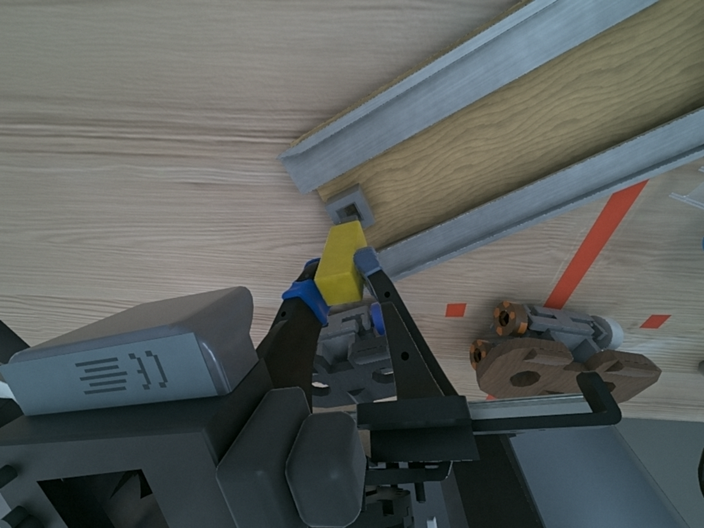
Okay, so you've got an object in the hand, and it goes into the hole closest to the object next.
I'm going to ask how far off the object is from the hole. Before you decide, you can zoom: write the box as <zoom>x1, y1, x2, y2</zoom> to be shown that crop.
<zoom>280, 170, 380, 270</zoom>
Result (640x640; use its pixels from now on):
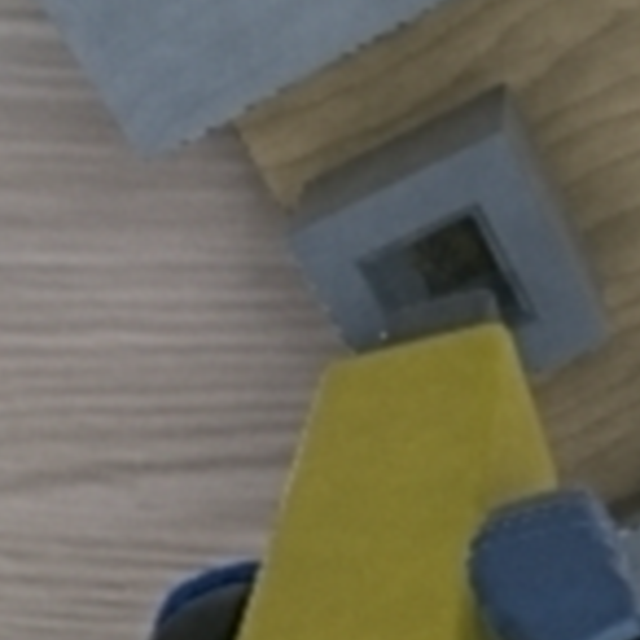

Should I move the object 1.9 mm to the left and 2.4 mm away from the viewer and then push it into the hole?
No. That move goes the wrong way. Tilt the object's back end 3.1° toward the viewer, pivoting on its leading end. Twist it 9.9° anticlockwise, as seen from its back end. Move the object 1.9 mm to the left and 2.4 mm toward the viewer. Then guide it straight in.

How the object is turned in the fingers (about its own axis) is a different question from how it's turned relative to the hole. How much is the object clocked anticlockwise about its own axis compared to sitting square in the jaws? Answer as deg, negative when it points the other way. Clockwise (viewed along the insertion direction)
-0.9

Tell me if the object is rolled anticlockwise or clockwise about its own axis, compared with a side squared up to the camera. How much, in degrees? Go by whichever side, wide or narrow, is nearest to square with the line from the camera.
anticlockwise, 27.6°
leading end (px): (457, 336)
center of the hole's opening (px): (447, 291)
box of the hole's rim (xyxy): [358, 206, 534, 370]
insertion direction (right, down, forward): [0.05, -0.56, 0.82]
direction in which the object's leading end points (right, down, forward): [0.09, -0.60, 0.79]
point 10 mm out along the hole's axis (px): (442, 327)
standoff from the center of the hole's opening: 6.5 mm
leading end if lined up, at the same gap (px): (444, 314)
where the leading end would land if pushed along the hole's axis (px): (460, 312)
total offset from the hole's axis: 3.0 mm
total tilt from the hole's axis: 3.6°
